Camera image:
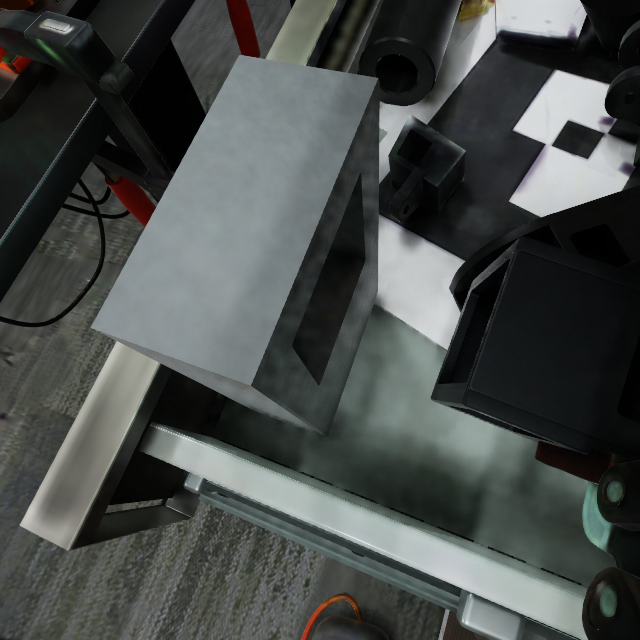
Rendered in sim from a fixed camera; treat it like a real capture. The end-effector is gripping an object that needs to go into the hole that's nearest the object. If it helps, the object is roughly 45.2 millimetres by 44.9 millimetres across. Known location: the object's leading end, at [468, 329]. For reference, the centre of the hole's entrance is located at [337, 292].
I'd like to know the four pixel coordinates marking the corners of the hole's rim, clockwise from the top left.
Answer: [361, 170], [365, 260], [319, 386], [291, 345]

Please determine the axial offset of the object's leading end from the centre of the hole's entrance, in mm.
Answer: 38.2 mm

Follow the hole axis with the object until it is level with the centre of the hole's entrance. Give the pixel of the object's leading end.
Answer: [345, 293]

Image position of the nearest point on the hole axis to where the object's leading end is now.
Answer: [472, 332]

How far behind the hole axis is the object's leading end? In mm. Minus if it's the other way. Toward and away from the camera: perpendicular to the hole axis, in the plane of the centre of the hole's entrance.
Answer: 12.0

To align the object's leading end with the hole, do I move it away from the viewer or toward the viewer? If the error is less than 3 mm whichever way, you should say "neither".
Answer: Toward

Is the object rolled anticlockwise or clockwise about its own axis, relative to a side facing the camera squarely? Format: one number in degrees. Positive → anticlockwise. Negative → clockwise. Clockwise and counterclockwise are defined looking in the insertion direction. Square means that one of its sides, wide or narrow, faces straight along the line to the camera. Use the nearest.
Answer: -12.5

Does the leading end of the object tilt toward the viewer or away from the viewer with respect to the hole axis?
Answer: Toward

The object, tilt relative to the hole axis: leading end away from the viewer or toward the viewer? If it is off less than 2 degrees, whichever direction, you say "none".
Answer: Toward

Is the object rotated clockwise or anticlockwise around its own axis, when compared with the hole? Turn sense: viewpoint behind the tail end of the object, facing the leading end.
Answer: Anticlockwise

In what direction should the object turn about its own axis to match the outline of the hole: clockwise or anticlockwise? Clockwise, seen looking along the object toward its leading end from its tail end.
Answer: Clockwise

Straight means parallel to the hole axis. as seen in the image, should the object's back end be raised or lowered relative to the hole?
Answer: it should be raised.

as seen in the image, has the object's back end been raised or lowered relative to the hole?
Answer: it's been lowered.
